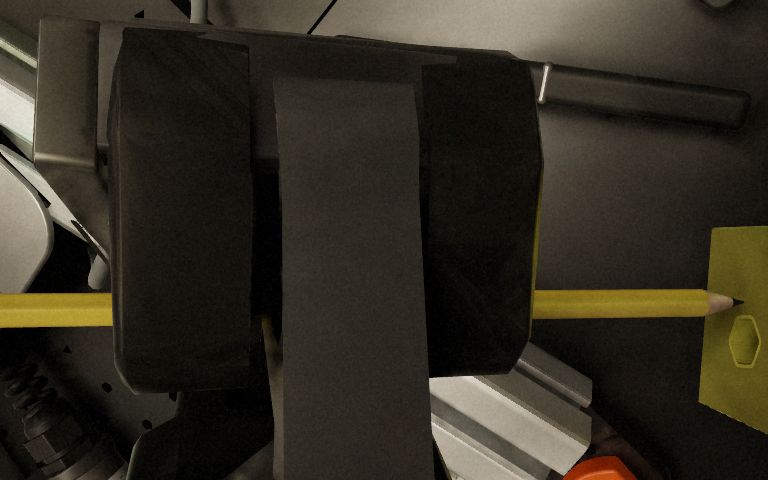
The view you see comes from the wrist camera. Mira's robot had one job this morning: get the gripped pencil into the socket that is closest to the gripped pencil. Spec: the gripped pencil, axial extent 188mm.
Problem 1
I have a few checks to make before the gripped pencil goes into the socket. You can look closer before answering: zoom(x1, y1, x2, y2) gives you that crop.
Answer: zoom(538, 210, 768, 440)
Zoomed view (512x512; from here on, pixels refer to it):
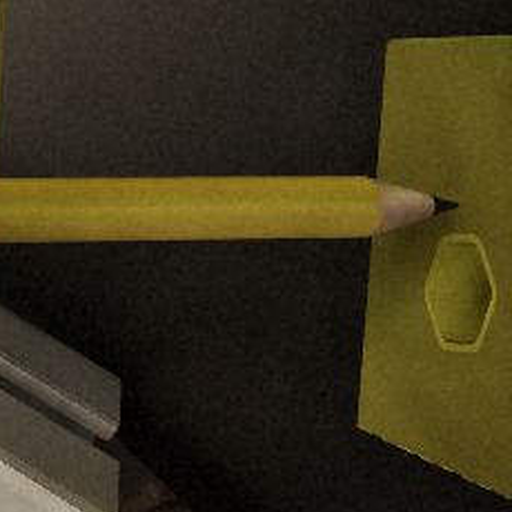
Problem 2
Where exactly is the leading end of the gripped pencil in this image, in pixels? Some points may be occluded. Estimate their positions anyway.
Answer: (457, 205)
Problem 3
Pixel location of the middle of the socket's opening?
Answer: (459, 292)
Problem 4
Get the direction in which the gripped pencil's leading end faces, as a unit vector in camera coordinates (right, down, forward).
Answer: [0.98, 0.01, 0.21]
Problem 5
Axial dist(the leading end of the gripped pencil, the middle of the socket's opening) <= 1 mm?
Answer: Yes
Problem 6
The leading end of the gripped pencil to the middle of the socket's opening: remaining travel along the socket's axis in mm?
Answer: 0.3 mm
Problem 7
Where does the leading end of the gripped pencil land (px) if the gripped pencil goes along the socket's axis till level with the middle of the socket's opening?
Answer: (459, 205)
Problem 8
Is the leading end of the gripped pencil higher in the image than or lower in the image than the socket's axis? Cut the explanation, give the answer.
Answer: Higher
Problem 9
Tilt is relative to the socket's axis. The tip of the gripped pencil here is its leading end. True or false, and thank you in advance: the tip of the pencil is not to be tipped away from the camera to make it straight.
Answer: True
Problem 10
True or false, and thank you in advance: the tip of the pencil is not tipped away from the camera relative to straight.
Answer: False
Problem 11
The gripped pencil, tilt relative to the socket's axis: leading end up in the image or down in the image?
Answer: Up
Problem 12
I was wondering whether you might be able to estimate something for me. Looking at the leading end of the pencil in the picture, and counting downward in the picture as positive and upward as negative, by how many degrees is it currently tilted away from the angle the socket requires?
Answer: -5°
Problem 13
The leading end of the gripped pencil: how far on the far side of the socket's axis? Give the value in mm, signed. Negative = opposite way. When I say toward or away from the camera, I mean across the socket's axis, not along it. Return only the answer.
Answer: 0.5
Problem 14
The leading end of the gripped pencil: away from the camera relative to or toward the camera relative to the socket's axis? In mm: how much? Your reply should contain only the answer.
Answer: 0.5 mm away
